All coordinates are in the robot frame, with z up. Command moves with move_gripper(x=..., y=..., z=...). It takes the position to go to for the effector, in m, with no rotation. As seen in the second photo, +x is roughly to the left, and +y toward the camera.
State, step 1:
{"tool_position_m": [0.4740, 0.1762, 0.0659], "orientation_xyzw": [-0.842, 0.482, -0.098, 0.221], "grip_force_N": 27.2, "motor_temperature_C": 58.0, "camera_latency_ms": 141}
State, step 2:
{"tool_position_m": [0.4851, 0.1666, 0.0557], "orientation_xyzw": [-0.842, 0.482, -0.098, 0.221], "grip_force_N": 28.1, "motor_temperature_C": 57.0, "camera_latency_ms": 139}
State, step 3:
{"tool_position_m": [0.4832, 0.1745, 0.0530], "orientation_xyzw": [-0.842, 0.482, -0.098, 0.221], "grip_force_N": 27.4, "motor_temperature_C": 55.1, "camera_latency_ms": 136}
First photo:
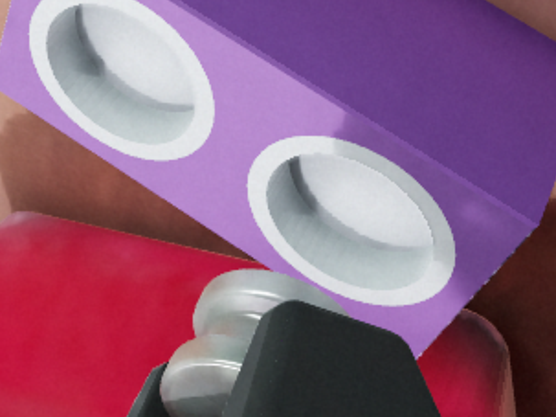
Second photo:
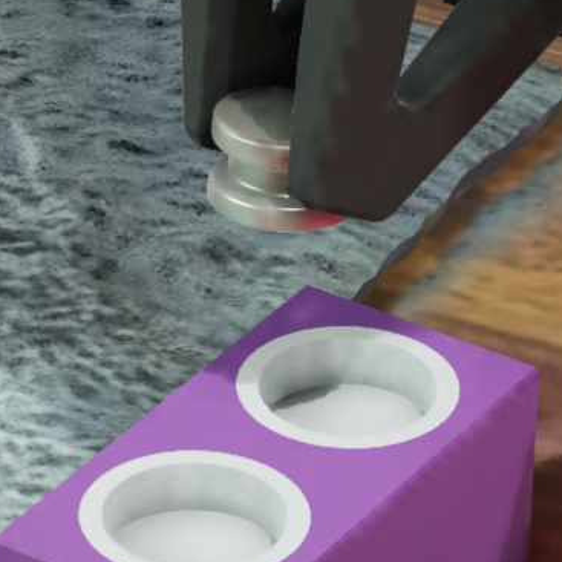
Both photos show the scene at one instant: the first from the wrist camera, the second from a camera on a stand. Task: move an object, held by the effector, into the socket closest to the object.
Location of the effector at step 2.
[0.4851, 0.1666, 0.0557]
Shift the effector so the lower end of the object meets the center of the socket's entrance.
move_gripper(x=0.4755, y=0.1795, z=0.0307)
